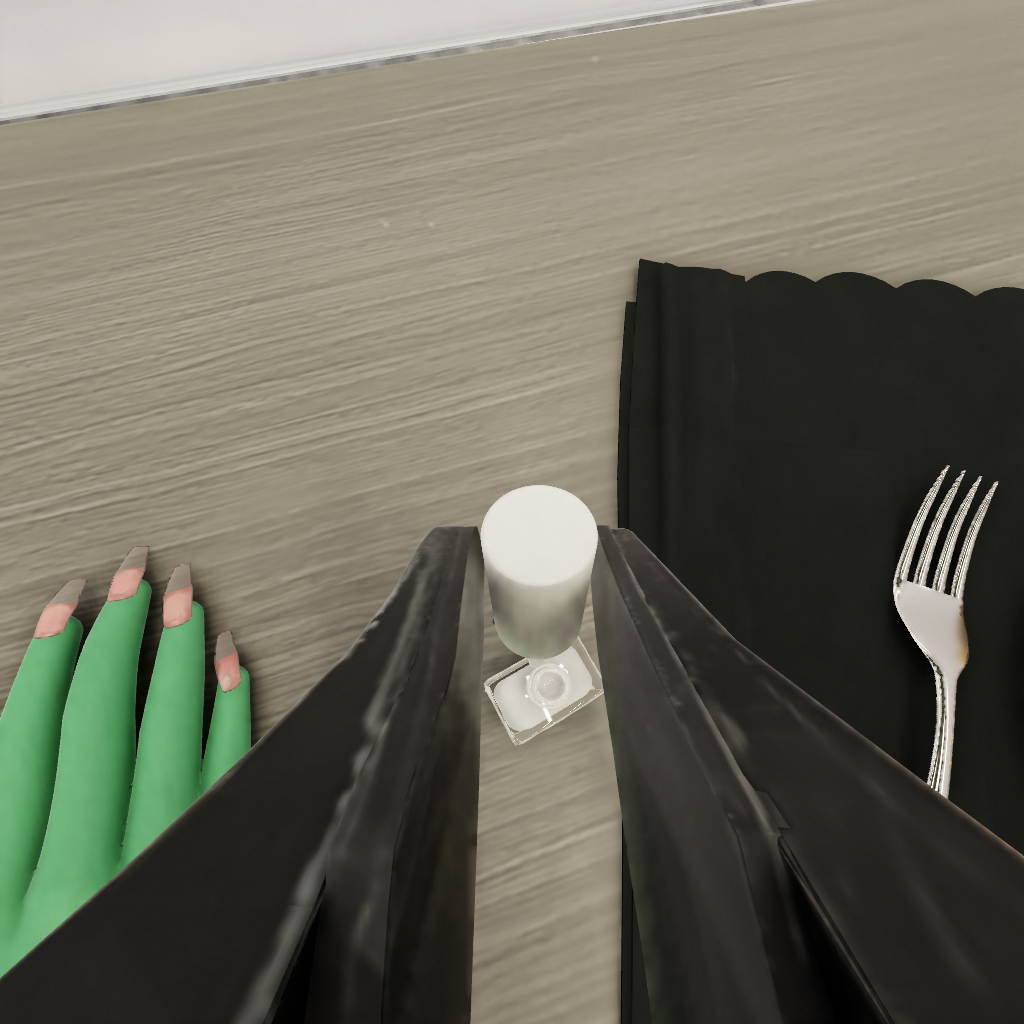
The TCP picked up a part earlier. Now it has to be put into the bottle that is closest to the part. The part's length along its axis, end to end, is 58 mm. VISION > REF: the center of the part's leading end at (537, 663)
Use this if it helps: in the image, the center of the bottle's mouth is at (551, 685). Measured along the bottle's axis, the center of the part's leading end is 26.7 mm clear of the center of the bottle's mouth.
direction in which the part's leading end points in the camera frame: [0.04, 0.55, 0.84]
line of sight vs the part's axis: 17 degrees
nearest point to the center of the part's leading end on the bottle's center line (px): (564, 683)
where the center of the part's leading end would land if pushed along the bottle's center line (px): (529, 668)

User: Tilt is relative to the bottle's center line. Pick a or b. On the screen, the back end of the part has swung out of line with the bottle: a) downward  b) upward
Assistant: b

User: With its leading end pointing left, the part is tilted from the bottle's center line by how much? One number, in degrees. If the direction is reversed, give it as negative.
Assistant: -4

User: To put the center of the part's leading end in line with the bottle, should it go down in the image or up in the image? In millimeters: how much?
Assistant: down, 4.3 mm

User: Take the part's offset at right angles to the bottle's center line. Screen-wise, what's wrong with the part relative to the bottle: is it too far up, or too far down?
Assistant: It's too far up on the screen.

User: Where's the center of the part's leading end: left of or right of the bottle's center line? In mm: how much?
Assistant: left, 5.9 mm

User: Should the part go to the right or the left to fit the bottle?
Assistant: It should go to the right.
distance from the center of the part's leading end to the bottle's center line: 7.3 mm
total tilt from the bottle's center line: 15 degrees
